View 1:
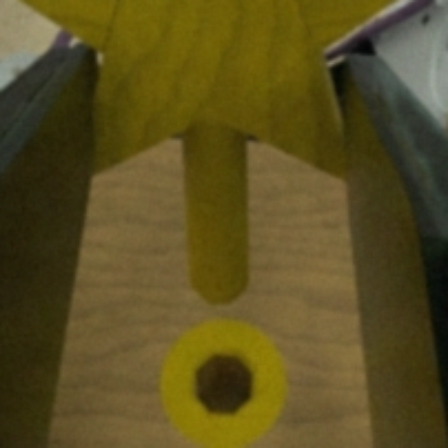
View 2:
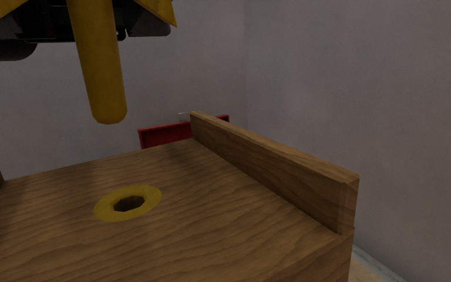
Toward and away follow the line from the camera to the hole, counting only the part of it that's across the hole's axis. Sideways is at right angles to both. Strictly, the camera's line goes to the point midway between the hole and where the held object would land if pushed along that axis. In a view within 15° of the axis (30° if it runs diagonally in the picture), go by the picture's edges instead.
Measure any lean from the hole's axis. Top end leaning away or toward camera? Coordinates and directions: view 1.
away

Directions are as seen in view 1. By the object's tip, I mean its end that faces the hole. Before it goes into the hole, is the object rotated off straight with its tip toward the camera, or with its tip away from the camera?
It's rotated with its tip toward the camera.

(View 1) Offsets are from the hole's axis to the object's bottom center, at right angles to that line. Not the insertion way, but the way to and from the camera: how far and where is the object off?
2.7 mm too far from the camera
